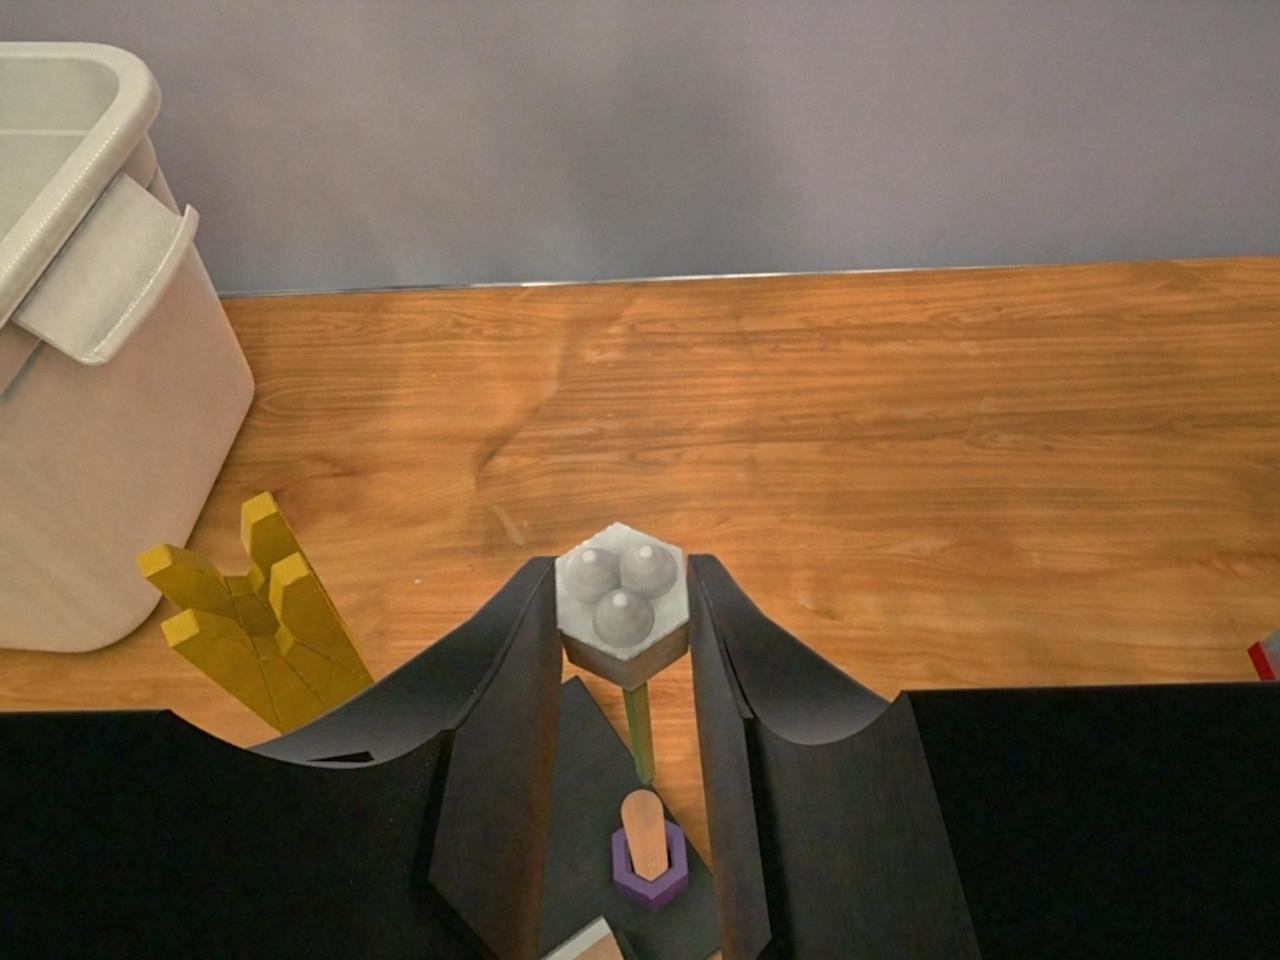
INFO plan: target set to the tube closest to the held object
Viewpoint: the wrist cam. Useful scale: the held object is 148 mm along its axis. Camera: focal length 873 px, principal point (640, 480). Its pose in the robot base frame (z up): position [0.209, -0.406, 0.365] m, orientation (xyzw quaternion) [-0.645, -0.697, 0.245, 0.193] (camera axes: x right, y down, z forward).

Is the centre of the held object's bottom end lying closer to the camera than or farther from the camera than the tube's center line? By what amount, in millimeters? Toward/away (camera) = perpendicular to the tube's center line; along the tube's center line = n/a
farther, 2.2 mm
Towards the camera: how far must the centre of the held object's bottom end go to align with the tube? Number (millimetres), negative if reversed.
+2.2
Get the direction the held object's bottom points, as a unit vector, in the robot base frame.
[-0.12, -0.03, -0.99]
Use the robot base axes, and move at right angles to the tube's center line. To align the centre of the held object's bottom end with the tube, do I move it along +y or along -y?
-y
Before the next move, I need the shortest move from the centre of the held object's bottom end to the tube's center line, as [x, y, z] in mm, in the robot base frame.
[2.8, -2.2, 0.0]
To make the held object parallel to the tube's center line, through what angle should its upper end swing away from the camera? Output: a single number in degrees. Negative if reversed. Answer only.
+7
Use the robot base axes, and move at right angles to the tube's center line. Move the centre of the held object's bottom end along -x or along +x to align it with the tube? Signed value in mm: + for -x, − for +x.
-2.8
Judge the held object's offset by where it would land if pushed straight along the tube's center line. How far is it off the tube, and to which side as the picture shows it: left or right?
2.8 mm to the right
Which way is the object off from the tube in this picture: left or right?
right
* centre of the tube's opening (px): (642, 810)
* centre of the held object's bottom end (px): (646, 777)
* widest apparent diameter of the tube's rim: 36 px
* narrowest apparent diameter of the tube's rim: 34 px
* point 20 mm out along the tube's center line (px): (638, 790)
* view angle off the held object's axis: 11°
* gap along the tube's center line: 24.0 mm
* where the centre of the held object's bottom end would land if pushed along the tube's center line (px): (650, 802)
